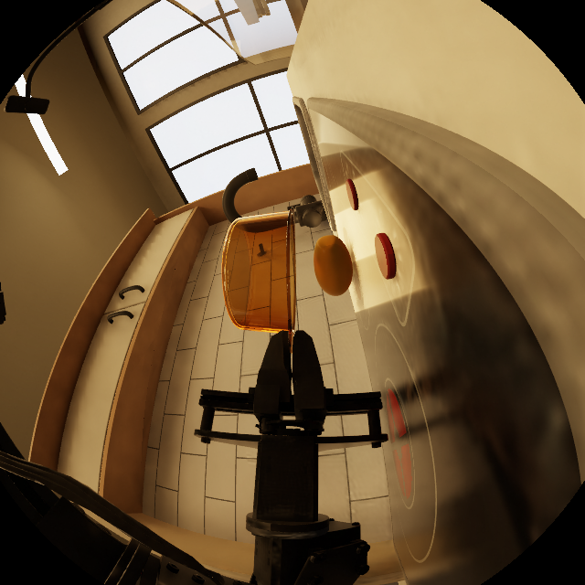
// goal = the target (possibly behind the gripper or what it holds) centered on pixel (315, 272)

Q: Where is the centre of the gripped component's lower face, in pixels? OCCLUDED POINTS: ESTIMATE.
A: (293, 272)
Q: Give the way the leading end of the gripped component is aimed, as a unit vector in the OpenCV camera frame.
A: [1.00, -0.01, -0.05]
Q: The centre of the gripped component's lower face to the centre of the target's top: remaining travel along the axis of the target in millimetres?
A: 14.2 mm
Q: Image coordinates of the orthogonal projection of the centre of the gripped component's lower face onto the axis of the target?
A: (295, 277)
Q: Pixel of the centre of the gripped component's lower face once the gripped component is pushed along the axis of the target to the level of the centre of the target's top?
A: (314, 267)
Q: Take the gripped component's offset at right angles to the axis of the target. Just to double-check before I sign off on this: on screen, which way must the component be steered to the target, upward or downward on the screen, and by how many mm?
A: Downward, 3.2 mm
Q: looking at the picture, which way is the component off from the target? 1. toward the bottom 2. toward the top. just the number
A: 2
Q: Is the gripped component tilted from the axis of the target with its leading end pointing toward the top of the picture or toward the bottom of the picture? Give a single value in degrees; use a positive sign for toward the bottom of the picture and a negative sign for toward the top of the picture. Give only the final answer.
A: 12
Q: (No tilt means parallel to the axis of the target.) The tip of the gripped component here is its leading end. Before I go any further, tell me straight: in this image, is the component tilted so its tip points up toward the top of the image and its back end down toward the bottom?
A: No
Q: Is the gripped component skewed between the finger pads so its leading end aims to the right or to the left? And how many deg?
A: 90° right
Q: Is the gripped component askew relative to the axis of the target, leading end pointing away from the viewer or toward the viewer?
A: away
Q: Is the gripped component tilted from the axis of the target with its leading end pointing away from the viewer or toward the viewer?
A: away
